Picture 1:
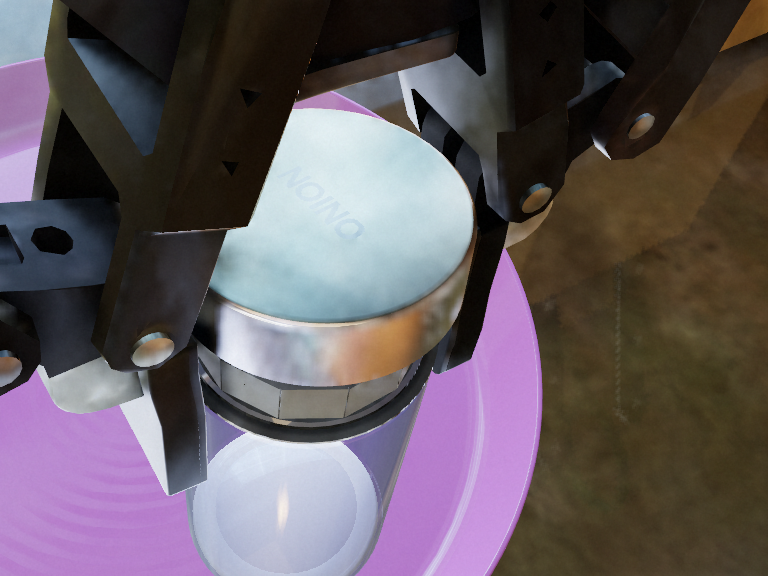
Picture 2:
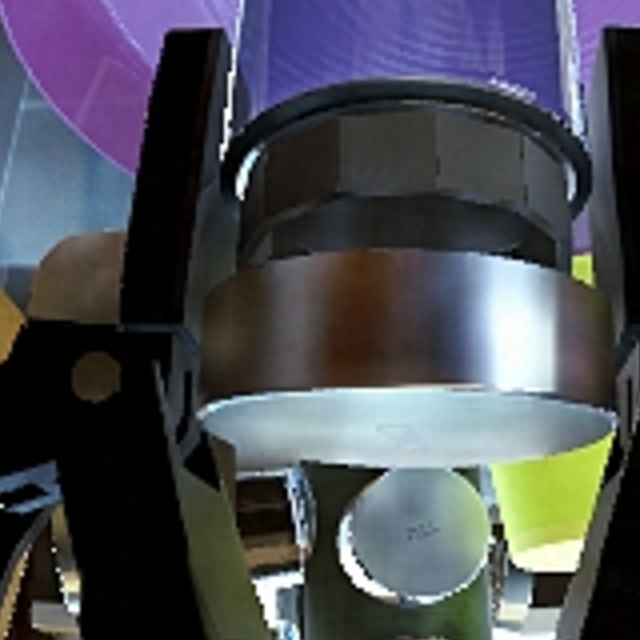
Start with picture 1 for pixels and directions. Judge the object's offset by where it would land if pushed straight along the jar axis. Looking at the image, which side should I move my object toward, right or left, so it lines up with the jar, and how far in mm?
Left, 0.8 mm

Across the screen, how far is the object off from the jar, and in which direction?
0.8 mm to the right

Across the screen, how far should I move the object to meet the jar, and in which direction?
0.8 mm to the left

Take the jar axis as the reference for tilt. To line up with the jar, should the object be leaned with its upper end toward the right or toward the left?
Its upper end should be leaned toward the right.

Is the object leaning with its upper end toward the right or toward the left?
Its upper end is leaning toward the left.

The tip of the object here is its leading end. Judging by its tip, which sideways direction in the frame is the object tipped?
Right

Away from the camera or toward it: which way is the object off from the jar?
toward

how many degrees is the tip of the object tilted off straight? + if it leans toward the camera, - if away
+6.6°

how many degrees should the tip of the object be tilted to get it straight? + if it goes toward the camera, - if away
-6.6°
